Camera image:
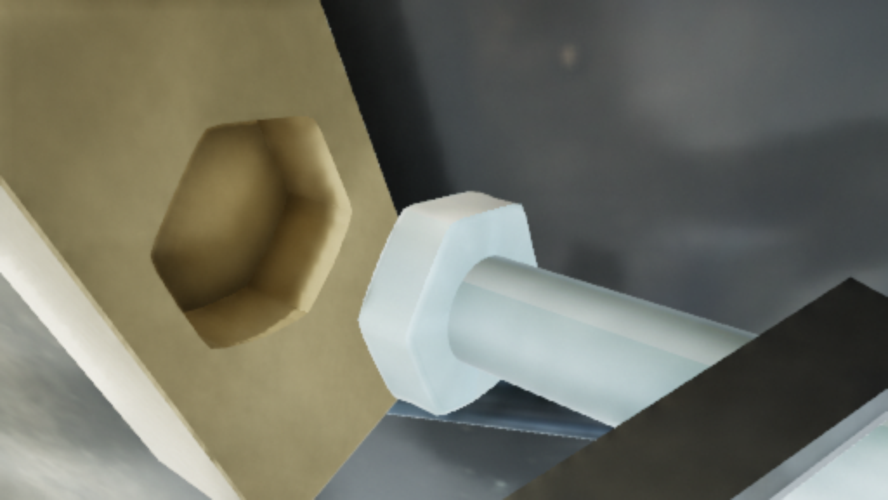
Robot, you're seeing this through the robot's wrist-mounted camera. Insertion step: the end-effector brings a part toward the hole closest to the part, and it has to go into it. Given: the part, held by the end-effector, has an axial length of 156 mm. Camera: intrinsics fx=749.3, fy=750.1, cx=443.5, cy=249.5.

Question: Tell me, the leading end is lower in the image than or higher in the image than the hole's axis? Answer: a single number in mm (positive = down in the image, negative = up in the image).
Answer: 0
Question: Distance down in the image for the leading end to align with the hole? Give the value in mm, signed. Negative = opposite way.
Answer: 0
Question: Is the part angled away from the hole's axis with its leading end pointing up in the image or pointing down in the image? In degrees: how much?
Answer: 0°
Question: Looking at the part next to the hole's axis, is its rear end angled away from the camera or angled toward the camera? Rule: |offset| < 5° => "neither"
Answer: neither
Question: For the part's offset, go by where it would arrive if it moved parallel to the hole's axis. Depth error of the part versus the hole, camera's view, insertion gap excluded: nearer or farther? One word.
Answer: farther
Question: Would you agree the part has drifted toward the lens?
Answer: No
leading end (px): (425, 288)
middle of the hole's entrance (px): (263, 230)
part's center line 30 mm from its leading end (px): (584, 346)
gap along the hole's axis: 24 mm
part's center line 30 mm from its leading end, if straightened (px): (586, 345)
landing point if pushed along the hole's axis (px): (325, 253)
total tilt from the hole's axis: 1°
